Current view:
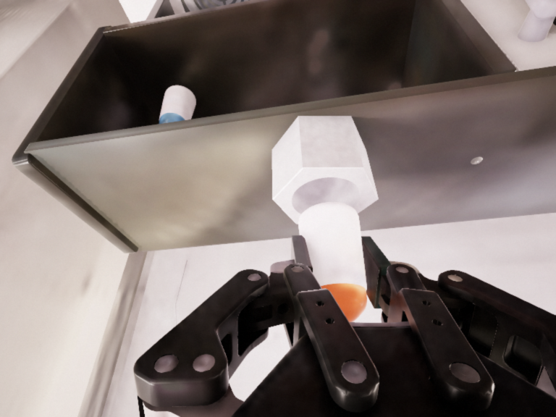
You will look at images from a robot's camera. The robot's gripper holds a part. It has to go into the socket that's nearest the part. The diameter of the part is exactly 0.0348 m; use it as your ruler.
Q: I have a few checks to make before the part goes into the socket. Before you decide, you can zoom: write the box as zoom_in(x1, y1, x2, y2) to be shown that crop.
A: zoom_in(230, 130, 440, 340)
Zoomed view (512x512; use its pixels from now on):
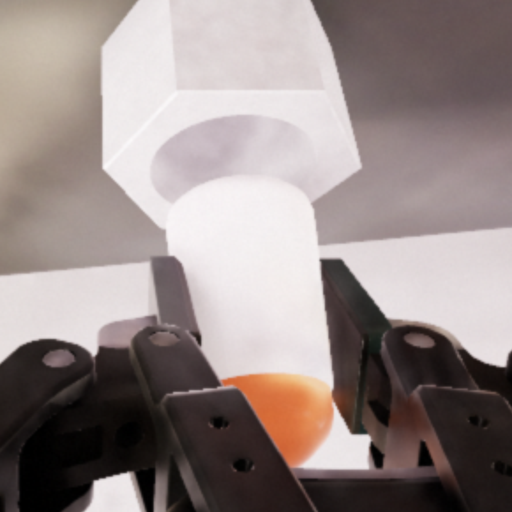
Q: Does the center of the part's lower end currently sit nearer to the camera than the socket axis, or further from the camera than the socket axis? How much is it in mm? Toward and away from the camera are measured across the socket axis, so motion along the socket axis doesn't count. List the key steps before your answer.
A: Leading end at x=237, y=210, socket at x=232, y=169
Gap along the axis ≈ 7.4 mm
Pushed straight in, it lands at x=234, y=186
Its miss has a component of 16.7 px further from the camera
Scale that way ≈ 2.38 px/mm
Offset = 16.7 / 2.38 = 7.0 mm
Final answer: further, 7.0 mm
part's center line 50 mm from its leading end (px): x=263, y=418
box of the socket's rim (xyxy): [149, 114, 317, 214]
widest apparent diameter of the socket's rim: 169 px
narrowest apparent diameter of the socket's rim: 98 px
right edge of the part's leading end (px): x=308, y=202
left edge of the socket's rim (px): x=150, y=180
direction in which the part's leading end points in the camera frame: [-0.01, -0.83, 0.56]
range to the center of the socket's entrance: 17.8 cm
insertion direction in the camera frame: [-0.01, -0.82, 0.58]
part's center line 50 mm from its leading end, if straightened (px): x=264, y=417
